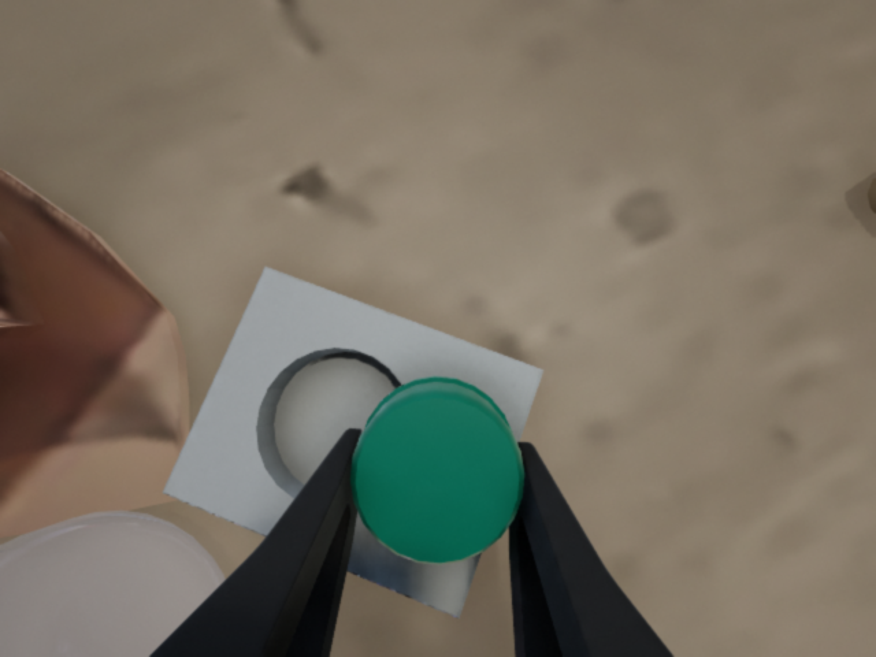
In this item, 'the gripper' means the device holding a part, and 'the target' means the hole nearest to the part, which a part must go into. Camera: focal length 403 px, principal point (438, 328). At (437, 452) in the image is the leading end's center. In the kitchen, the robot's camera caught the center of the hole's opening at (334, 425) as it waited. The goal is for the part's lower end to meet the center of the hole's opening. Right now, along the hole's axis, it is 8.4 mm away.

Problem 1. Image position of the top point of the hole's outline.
(337, 347)
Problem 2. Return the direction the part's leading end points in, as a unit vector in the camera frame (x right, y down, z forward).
[0.00, 0.02, 1.00]
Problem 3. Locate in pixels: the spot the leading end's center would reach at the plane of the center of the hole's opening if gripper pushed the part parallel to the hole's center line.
(438, 447)
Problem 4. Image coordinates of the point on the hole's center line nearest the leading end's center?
(324, 428)
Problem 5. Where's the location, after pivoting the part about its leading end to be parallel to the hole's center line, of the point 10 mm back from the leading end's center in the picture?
(436, 459)
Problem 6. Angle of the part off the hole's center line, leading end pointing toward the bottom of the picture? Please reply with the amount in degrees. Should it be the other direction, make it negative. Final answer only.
-7
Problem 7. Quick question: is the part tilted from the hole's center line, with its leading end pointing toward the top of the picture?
Yes
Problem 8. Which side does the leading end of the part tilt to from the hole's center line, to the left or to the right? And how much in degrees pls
1° left
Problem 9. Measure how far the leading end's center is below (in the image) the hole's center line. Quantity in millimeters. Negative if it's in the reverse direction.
5.5
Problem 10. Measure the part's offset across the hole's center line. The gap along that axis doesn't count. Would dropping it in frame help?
No
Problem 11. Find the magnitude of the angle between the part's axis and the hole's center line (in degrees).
8
